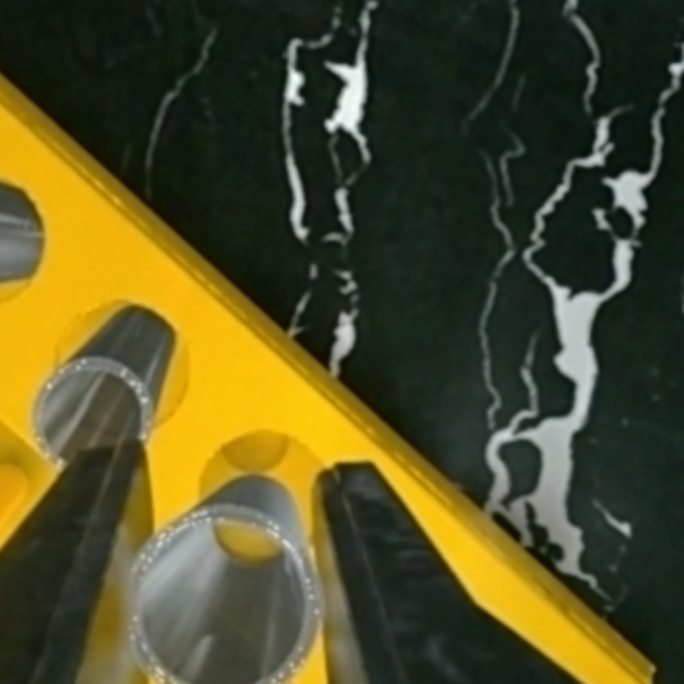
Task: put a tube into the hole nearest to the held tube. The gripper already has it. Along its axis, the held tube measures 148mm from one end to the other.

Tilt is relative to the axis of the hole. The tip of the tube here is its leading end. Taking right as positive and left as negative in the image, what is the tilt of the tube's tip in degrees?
2°

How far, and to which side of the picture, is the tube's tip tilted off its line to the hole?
2° to the right

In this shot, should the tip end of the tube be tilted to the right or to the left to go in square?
It should be tilted to the left.

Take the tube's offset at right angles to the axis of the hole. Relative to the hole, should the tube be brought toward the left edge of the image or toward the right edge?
It should be brought toward the right edge.

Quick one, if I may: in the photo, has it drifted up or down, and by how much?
Down, 3.1 mm

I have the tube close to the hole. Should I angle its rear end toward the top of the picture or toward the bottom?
Bottom

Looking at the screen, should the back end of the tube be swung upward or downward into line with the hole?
downward
